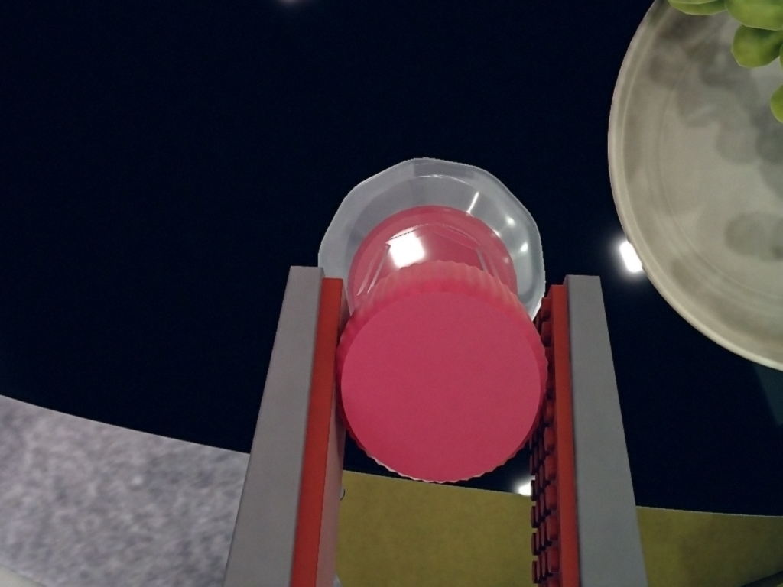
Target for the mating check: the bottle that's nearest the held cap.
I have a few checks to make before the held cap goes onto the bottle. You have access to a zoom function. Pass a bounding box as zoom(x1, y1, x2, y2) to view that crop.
zoom(210, 100, 680, 570)
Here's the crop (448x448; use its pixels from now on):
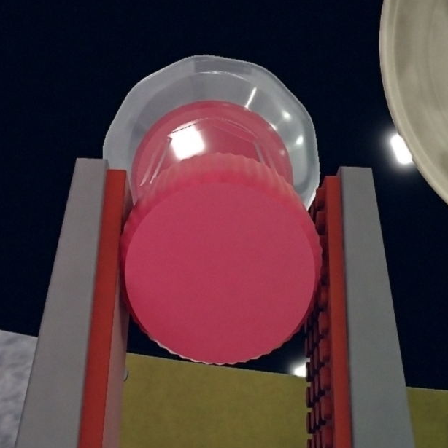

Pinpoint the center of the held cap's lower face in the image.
[218, 243]

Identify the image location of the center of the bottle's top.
[211, 188]

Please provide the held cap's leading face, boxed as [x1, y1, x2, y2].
[126, 152, 312, 331]

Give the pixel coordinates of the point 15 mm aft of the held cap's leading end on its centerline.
[219, 273]

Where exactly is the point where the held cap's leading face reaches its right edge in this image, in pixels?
[312, 244]

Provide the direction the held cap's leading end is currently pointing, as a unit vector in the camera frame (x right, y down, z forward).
[0.06, -0.20, 0.98]

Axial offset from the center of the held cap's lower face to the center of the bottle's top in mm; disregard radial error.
Hard to tell from nearly end-on: about 7 to 21 mm. A look from the side would settle it.

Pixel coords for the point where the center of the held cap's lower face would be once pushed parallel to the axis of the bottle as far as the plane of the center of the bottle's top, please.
[218, 235]

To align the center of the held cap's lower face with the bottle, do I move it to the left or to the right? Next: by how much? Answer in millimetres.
left, 1 mm

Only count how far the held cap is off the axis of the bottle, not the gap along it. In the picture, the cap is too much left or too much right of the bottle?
Too much right

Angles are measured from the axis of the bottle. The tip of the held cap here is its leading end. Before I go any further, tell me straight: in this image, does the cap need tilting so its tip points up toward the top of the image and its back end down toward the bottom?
No

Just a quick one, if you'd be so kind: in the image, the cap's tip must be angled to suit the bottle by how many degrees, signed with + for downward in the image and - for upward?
+7°

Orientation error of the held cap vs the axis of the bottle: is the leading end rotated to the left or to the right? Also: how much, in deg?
0°

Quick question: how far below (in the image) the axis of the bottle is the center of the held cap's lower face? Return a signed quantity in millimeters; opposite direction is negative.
8

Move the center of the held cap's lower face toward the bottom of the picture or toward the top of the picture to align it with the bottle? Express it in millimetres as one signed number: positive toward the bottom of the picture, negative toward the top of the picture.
-8
